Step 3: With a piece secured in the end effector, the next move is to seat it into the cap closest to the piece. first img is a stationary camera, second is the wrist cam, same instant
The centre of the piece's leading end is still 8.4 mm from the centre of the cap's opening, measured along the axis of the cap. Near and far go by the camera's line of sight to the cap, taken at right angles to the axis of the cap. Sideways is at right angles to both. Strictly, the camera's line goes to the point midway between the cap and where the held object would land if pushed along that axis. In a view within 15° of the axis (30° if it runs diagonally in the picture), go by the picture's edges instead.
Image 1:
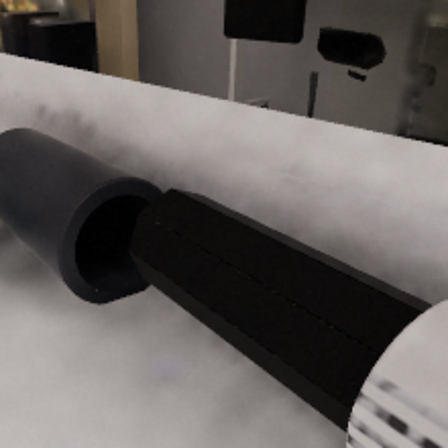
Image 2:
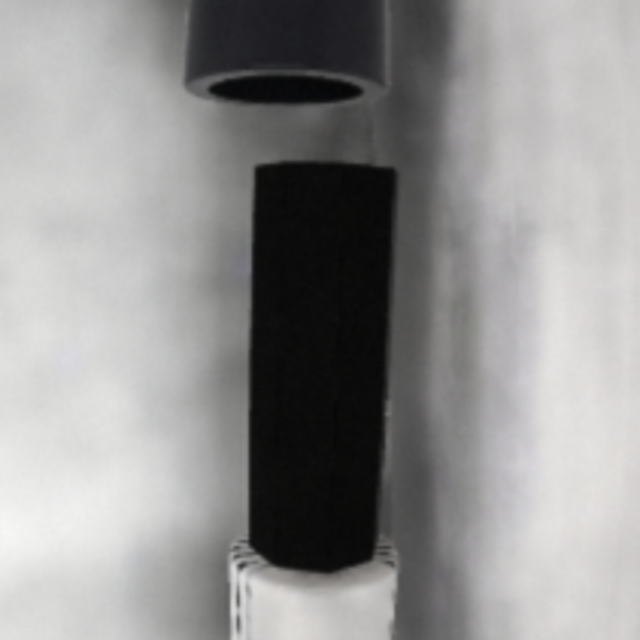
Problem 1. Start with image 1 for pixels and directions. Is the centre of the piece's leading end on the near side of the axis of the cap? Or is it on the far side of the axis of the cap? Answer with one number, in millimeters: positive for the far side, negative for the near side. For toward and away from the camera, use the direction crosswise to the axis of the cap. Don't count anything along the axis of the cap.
+0.5
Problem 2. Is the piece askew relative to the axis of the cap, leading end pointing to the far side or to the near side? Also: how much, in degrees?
Far side, 1°
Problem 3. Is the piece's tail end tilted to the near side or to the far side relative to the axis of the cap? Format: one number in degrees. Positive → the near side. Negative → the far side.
+1
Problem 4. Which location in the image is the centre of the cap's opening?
(120, 243)
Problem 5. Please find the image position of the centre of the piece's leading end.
(172, 236)
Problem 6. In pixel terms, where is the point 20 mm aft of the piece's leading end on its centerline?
(271, 297)
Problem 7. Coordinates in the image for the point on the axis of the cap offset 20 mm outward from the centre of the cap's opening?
(201, 301)
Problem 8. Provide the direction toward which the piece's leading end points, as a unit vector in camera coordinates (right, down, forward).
[-0.51, -0.43, 0.74]
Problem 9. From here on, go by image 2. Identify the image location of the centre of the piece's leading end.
(328, 168)
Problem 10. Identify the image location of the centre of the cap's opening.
(285, 87)
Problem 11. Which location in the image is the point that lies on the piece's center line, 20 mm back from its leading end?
(320, 376)
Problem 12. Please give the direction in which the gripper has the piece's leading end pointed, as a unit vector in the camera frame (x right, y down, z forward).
[0.03, -0.97, -0.23]
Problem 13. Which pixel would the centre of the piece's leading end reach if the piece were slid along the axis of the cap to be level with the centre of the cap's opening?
(329, 82)
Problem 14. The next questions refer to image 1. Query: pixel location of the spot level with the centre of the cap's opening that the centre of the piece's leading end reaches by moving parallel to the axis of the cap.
(140, 217)
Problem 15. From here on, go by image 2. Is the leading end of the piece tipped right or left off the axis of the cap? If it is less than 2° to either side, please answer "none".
none
